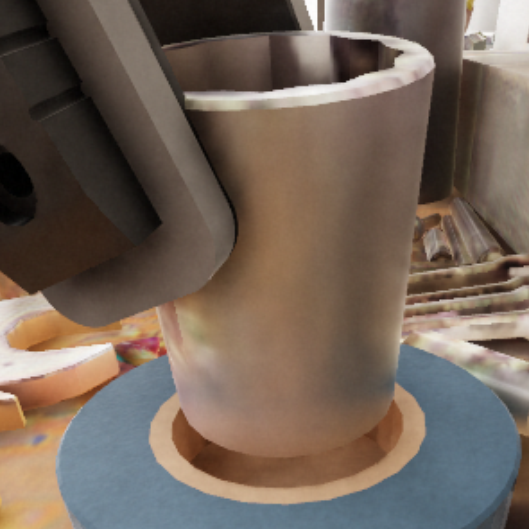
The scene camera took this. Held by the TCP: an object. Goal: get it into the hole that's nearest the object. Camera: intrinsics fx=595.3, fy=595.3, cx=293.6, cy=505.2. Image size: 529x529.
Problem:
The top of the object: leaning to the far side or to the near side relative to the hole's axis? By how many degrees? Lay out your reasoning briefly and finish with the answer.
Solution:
If it were straight, the object would be seen about 62° from end-on
It's seen about 55° from end-on
Its top leans 62 - 55 = 7° to the near side, so its lower end points to the far side
Answer: Near side, 7 degrees
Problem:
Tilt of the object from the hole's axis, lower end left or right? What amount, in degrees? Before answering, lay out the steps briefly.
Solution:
Lower end at (286, 386)
30 mm back along its center line: (273, 169)
If it were straight, that would be at (276, 161)
The difference has a component of 3.5 px left
At about 8.5 px/mm, that's 3.5 / 8.5 = 0.4 mm
Its top leans asin(0.4 / 30) = 1° that way, so its lower end points right
Answer: Right, 1 degree
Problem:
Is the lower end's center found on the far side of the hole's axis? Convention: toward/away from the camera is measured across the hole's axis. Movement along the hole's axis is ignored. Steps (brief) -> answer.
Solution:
Lower end at (286, 386), hole at (287, 418)
Gap along the axis ≈ 4.0 mm
Pushed straight in, it lands at (287, 410)
Its miss has a component of 8.7 px to the far side
Scale that way ≈ 3.3 px/mm
Offset = 8.7 / 3.3 = 2.6 mm
Answer: Yes
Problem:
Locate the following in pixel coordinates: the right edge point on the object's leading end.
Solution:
(393, 380)
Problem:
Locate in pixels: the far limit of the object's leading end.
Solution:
(283, 331)
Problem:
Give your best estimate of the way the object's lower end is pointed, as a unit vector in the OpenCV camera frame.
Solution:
[0.04, 0.69, 0.72]
